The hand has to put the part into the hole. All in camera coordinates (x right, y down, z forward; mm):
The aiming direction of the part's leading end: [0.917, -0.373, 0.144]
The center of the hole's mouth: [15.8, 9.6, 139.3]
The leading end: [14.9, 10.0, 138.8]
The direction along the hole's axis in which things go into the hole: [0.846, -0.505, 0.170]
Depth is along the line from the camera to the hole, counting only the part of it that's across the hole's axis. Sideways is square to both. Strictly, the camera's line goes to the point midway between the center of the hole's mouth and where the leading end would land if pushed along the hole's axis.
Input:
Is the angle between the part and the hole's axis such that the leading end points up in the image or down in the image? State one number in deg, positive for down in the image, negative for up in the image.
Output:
9
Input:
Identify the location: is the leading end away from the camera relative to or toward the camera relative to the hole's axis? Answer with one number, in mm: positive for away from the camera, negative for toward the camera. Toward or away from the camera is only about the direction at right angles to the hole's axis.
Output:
-0.4
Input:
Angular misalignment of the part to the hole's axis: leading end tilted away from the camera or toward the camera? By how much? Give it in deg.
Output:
0 deg
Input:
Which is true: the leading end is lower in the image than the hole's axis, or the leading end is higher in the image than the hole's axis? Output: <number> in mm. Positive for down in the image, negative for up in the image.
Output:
-0.1
